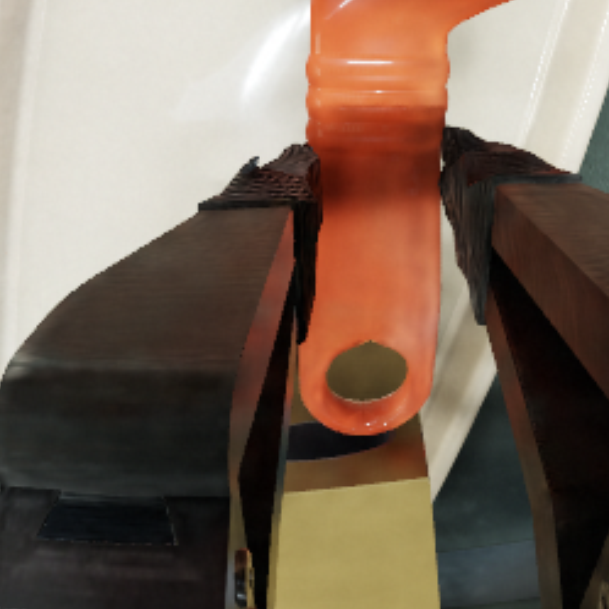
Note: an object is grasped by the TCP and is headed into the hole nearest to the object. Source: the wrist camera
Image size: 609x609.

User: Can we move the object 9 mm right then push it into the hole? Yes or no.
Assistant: No. That move goes the wrong way. Swing the object's back end 10° left and 4° away from the camera, pivoting on its leading end. Shift the object 9 mm left. Then push it straight in.
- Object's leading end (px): (360, 426)
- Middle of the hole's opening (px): (317, 440)
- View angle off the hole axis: 47°
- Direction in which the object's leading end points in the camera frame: [-0.01, 0.91, 0.42]
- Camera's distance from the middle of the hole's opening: 18.4 cm
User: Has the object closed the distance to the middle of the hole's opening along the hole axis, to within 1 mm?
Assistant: Yes
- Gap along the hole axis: 1 mm
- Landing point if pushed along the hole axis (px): (361, 429)
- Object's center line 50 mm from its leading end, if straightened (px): (328, 210)
